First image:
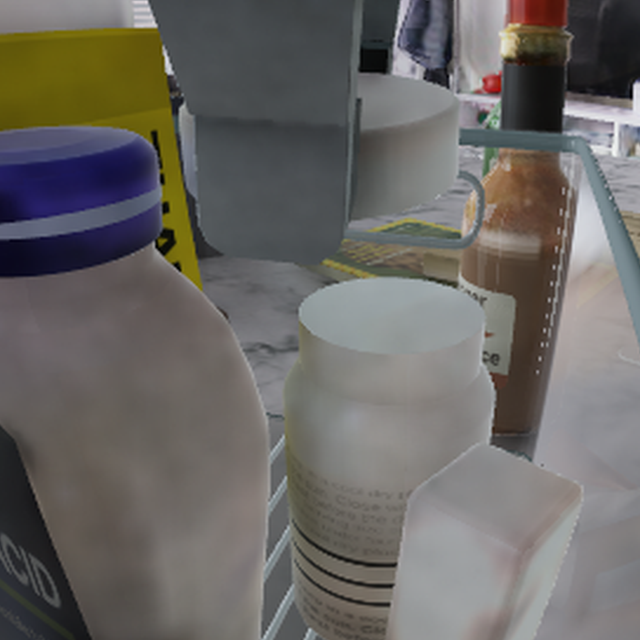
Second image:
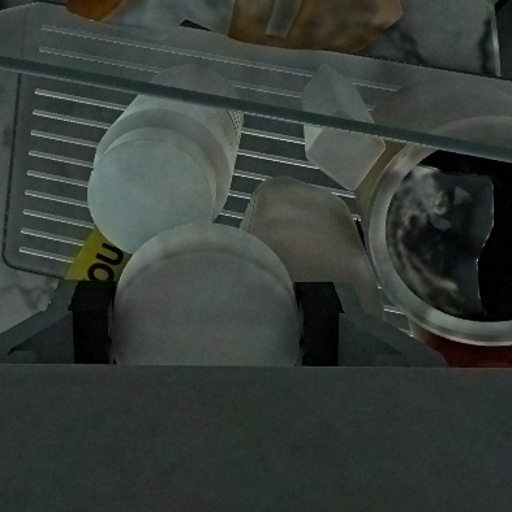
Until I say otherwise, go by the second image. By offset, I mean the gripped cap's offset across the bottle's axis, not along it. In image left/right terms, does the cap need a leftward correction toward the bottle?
Yes

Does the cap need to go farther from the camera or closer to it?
Closer to the camera, by 4 mm.

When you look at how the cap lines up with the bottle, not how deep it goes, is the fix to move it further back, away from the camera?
No

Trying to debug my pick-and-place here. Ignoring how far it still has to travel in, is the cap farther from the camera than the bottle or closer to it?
Farther

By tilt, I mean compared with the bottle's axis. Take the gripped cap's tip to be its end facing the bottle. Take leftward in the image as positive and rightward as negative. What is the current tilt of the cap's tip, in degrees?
7°

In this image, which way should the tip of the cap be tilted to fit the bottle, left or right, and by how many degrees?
Right, 7 degrees

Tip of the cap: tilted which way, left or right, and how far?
7° to the left
